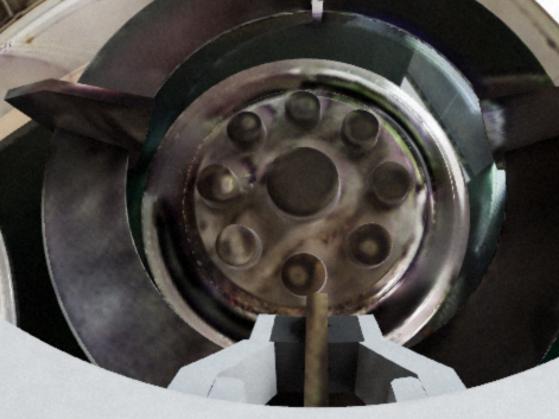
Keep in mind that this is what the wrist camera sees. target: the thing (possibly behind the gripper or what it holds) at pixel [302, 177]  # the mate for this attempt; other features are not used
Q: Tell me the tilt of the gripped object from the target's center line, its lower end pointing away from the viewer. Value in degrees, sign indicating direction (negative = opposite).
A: 0
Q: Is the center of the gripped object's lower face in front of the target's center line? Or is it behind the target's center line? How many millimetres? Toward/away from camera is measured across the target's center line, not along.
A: 3.0 mm in front
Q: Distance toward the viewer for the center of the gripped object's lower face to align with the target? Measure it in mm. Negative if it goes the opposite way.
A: -3.0
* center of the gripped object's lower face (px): (316, 165)
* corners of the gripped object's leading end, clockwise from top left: (115, 163), (316, 13), (516, 166), (314, 408)
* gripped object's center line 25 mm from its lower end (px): (317, 142)
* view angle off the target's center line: 21°
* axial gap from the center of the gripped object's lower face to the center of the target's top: 24.0 mm
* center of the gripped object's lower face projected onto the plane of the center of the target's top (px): (315, 182)
